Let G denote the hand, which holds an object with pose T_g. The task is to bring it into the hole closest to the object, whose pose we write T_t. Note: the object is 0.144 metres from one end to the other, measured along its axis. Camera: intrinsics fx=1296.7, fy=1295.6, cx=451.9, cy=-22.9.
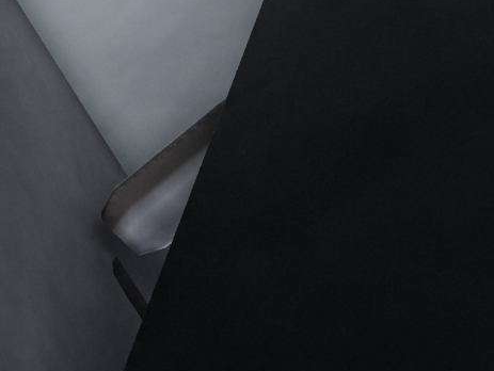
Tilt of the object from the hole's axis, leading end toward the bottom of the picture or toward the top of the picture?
down
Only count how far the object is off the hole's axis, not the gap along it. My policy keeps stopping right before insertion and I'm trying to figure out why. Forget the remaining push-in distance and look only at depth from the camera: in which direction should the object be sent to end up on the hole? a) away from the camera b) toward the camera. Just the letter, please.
a
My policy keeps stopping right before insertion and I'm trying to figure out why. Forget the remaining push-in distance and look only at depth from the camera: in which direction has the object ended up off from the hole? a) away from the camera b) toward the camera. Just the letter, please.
b
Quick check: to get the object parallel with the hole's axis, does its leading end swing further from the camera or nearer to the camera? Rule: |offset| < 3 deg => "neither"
neither
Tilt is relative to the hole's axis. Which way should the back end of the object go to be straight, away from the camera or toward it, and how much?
Away from the camera, 2 degrees.
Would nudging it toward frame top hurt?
Yes
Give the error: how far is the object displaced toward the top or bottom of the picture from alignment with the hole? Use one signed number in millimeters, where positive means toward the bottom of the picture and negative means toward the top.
-6.2 mm
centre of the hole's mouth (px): (136, 297)
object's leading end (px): (119, 231)
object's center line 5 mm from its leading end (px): (163, 195)
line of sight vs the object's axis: 76 deg
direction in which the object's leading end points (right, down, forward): [-0.78, 0.63, -0.07]
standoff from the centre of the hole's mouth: 2.1 mm
